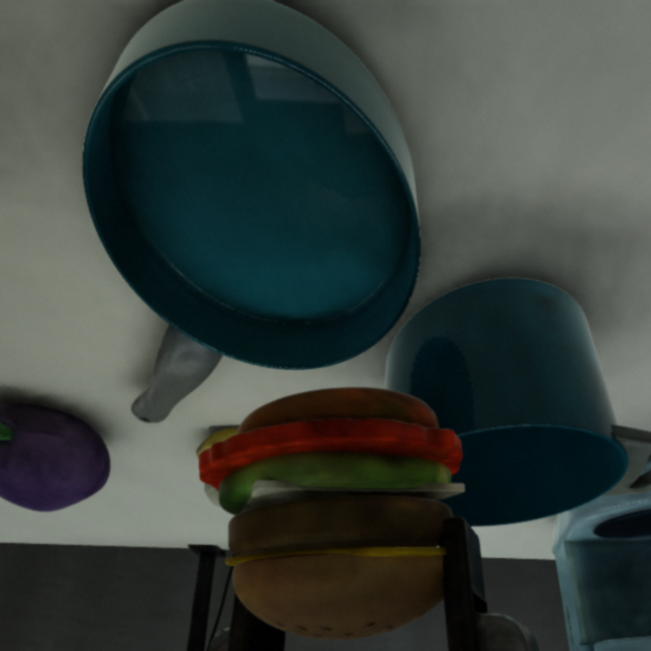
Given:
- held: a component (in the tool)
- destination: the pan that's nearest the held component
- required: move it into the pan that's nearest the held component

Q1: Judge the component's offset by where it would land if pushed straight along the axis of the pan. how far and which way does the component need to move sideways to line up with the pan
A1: 30 mm left
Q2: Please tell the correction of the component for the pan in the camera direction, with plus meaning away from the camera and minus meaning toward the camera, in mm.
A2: -1 mm
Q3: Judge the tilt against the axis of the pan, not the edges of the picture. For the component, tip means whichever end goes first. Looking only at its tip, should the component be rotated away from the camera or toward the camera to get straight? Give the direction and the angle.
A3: Away from the camera, 11°
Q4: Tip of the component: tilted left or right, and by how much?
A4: Left by 7°
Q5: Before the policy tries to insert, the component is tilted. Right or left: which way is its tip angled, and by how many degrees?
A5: Left, 7 degrees
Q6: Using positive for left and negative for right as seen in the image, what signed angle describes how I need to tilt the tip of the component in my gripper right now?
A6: -7°
